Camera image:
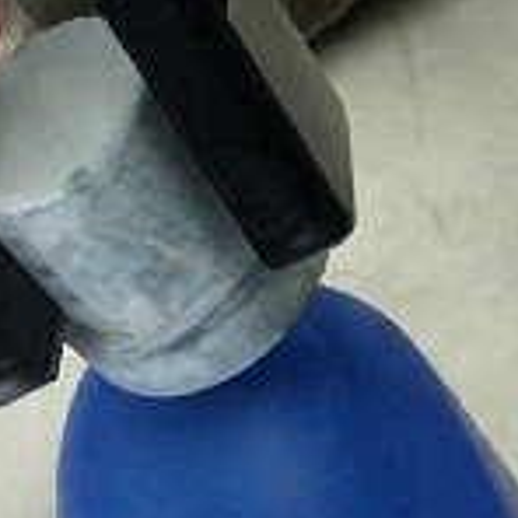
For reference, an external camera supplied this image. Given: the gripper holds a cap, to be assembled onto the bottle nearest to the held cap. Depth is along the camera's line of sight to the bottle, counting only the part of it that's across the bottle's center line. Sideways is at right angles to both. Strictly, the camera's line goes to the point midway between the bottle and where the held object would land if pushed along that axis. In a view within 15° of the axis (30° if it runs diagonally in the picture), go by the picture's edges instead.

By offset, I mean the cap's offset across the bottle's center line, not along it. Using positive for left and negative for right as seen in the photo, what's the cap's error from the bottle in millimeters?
-8.1 mm
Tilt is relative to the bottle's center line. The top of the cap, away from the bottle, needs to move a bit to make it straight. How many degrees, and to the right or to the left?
7° to the right
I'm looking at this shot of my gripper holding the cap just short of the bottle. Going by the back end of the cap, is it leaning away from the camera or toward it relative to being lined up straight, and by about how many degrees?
Toward the camera, 5°
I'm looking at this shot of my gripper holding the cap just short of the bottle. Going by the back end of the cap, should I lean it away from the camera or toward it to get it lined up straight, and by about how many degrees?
Away from the camera, 5°
